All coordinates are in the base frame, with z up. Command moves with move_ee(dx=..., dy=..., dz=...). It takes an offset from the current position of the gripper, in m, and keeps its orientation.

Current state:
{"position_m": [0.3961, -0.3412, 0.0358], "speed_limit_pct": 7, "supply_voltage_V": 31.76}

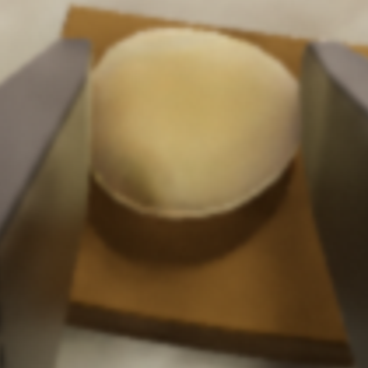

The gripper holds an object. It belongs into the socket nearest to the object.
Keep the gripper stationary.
move_ee(dx=0.0000, dy=0.0000, dz=0.0000)
